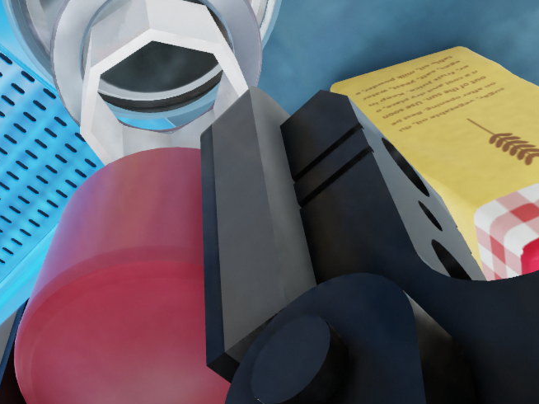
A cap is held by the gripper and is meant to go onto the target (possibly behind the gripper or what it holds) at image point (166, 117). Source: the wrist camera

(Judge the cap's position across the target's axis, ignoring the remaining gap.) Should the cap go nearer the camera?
Yes
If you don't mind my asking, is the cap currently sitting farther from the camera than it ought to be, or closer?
farther
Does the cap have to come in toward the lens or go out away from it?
in
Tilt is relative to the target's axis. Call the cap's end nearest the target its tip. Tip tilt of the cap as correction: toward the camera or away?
As correction, the tip should be tilted 2° toward the camera.
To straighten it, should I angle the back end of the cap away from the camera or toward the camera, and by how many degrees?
Away from the camera, 2 degrees
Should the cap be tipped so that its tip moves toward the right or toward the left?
Its tip should move toward the left.
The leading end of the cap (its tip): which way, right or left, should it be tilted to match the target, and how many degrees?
Left, 9°
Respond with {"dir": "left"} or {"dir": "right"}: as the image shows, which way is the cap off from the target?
{"dir": "left"}
